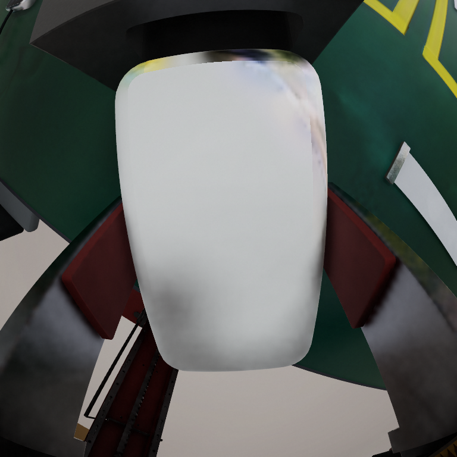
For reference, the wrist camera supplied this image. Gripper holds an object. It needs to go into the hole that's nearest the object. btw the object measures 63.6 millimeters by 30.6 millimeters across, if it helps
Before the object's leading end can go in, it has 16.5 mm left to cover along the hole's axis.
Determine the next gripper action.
Shift the object 5.3 mm away from the camera. Then push it straight in.
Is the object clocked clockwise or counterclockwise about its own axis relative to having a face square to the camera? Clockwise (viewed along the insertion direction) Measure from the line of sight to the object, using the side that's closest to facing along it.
counterclockwise
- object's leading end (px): (215, 64)
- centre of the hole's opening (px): (214, 36)
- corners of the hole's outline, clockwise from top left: (116, 31), (309, 14), (289, 54), (147, 65)
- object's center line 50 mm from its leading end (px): (225, 206)
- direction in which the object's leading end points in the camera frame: [-0.07, -0.96, -0.27]
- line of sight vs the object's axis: 63 degrees
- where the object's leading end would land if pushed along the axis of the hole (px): (213, 28)
